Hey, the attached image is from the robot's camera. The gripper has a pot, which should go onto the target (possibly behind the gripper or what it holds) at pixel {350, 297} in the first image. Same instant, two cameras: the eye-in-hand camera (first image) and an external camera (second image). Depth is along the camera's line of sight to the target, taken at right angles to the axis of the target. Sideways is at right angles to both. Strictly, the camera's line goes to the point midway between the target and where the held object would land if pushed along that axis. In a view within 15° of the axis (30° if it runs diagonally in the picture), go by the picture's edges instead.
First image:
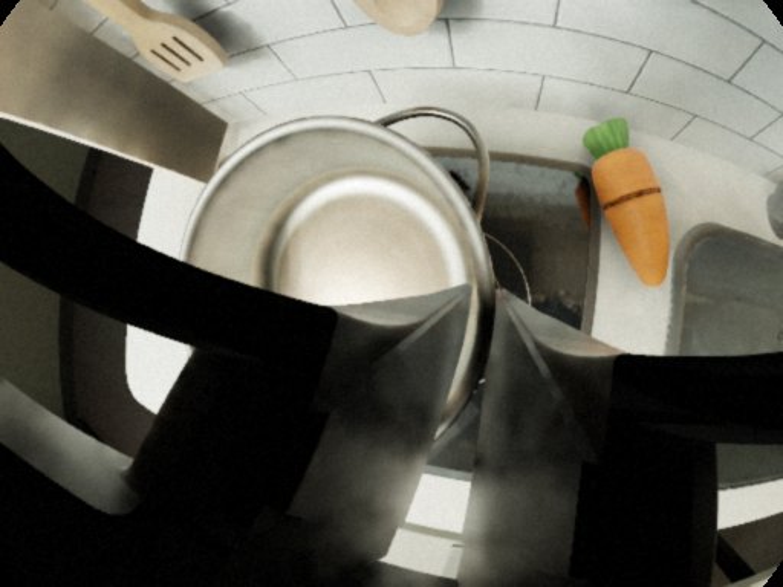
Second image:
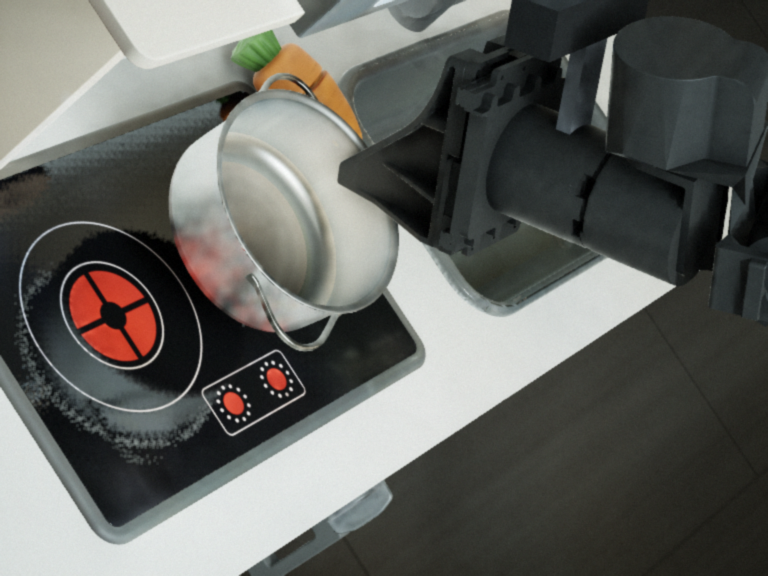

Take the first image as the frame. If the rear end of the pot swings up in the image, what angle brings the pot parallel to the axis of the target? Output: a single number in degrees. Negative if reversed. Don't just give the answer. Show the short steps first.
Leading end at [355, 291]
30 mm back along its center line: [324, 297]
If it were straight, that would be at [326, 286]
The difference has a component of 11.3 px down in the image
At about 2.69 px/mm, that's 11.3 / 2.69 = 4.2 mm
Its rear end leans asin(4.2 / 30) = 8° that way, so its leading end points up in the image
Answer: 8
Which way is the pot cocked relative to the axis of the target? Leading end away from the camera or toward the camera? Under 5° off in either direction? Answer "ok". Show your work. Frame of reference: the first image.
Leading end at [355, 291]
30 mm back along its center line: [324, 297]
If it were straight, that would be at [326, 286]
The difference has a component of 1.0 px away from the camera
At about 2.39 px/mm, that's 1.0 / 2.39 = 0.4 mm
Its rear end leans asin(0.4 / 30) = 1° that way, so its leading end points toward the camera
Answer: ok
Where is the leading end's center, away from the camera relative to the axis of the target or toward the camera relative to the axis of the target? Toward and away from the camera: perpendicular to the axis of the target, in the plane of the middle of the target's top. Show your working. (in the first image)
The first image: leading end at [355, 291], target at [350, 297]
The second image: leading end at [245, 236], target at [186, 287]
Let g be the gap along the axis, d the offset away from the first image's camera, and s the offset downward in the first image
s ≈ -3.7 mm
In the first image it looks -2.0 mm out along the axis: 0.38 g + 0.92 d + 0.02 s = -2.0
In the second image it looks 40.2 mm out along the axis: 0.72 g - 0.68 d - 0.11 s = 40.2
Solving: g = 38.3 mm, d = -17.9 mm
Answer: Toward
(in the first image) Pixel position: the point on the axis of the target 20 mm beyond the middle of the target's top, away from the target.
[336, 296]
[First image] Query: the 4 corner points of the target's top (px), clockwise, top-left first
[222, 163], [590, 174], [543, 482], [190, 384]
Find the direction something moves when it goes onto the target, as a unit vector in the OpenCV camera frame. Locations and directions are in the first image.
[0.26, 0.05, 0.96]
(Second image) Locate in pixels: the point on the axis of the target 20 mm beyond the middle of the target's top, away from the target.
[208, 269]
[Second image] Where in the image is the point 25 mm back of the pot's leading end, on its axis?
[276, 219]
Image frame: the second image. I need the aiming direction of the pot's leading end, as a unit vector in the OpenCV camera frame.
[-0.68, 0.34, 0.65]
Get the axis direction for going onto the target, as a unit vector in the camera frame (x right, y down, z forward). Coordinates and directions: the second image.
[-0.62, 0.47, 0.64]
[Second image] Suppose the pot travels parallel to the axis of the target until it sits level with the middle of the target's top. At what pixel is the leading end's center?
[204, 271]
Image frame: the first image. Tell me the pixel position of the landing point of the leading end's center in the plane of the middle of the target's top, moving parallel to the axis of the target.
[380, 294]
